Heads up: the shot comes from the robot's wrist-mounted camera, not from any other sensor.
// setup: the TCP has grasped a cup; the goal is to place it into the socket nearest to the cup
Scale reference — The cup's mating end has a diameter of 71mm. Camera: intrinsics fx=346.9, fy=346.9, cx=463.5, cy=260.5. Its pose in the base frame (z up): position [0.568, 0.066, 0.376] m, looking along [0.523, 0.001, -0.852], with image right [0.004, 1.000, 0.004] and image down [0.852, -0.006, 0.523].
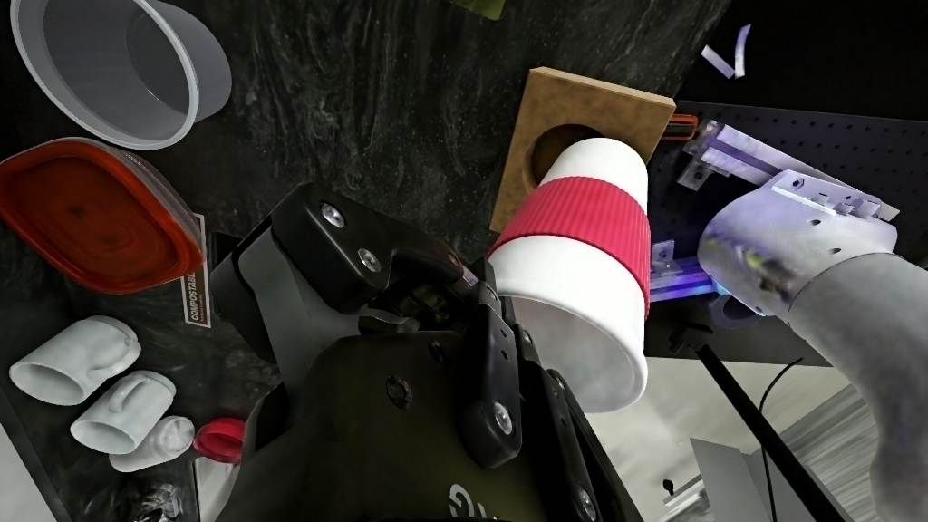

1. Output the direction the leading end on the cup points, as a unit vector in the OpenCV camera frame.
[0.42, -0.66, 0.63]

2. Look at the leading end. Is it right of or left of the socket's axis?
Right

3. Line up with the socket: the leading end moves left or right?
Left

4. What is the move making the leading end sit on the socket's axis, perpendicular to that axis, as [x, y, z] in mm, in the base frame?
[-0.2, -20.7, -9.4]

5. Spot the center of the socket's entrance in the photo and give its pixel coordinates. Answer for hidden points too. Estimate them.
[567, 173]

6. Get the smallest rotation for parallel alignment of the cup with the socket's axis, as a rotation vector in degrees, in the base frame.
[-1, -12, -6]

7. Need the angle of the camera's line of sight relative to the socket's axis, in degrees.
18 degrees

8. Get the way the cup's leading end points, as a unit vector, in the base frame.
[-0.23, 0.42, -0.88]

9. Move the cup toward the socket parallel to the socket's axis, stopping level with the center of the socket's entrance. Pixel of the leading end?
[598, 177]

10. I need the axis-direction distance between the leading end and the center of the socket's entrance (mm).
8 mm

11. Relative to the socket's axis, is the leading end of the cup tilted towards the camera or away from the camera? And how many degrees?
Towards, 13 degrees

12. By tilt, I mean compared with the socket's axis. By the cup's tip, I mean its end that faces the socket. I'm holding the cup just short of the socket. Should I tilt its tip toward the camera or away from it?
Away from the camera.

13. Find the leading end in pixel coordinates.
[596, 180]

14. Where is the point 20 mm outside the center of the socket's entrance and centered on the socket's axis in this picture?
[563, 181]

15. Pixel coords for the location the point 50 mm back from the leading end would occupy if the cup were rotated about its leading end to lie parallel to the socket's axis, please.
[588, 203]

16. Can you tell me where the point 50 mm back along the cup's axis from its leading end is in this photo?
[583, 219]
